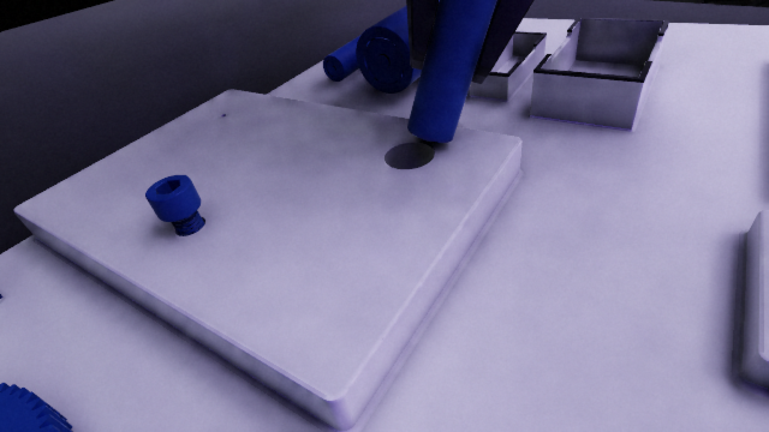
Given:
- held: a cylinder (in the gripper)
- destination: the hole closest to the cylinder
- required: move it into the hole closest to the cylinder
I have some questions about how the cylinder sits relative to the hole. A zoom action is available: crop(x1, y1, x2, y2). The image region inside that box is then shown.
crop(340, 0, 570, 230)
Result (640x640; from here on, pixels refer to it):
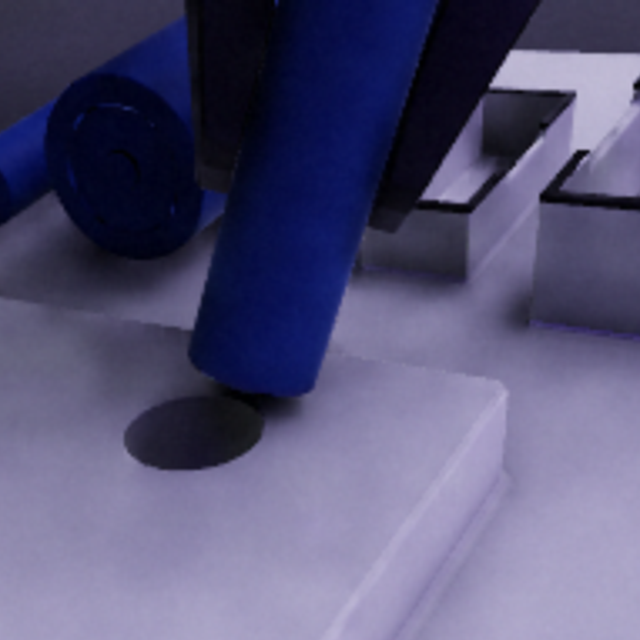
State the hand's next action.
Swing the cylinder's back end 20° to the left and 9° toward the viewer, pivoting on its leading end. Shift the cylinder 7.6 mm to the left and 6.2 mm toward the viewer. Then guide it straight in.
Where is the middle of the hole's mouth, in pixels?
(192, 430)
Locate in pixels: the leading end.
(250, 371)
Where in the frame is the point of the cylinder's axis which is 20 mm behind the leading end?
(296, 209)
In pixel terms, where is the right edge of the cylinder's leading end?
(313, 385)
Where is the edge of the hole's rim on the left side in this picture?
(123, 438)
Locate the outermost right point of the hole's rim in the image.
(263, 423)
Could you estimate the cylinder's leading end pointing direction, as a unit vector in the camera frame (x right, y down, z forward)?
[-0.21, 0.83, 0.51]
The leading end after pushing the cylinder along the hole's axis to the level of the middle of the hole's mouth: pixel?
(252, 398)
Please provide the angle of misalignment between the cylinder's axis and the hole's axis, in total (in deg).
22
